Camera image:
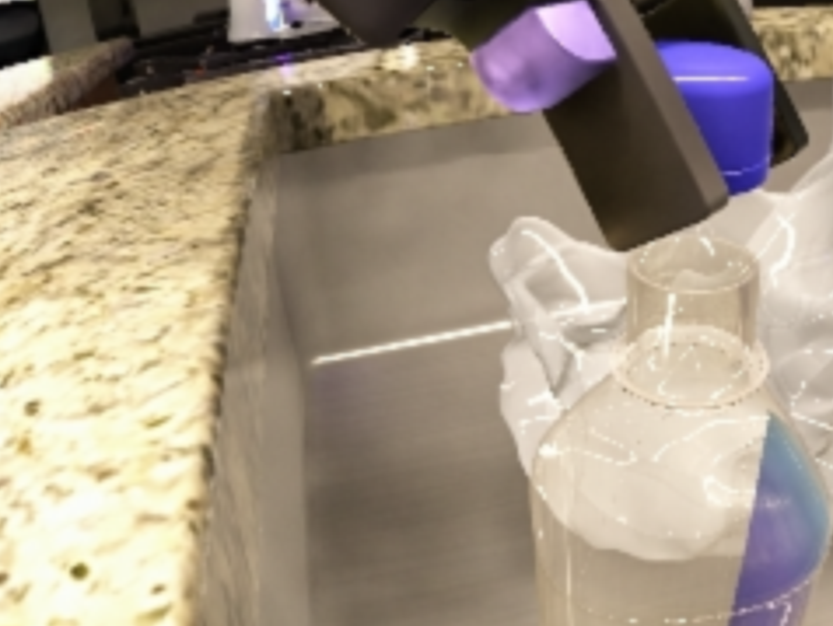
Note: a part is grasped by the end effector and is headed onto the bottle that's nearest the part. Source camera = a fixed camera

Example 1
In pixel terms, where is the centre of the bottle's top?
[693, 262]
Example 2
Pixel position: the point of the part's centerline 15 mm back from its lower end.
[688, 82]
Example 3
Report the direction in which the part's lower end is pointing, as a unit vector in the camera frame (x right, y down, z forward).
[0.08, 0.86, 0.50]
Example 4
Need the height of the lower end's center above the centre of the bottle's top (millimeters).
18.3 mm
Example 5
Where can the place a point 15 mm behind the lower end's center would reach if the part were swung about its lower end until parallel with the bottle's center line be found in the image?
[683, 82]
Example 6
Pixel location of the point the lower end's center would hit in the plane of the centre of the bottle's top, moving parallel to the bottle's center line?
[684, 259]
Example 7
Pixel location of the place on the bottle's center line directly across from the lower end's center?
[694, 168]
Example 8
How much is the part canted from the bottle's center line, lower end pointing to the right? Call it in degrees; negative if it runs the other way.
-3
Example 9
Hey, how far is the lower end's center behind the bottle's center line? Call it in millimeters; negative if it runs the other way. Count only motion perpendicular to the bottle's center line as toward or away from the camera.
1.4
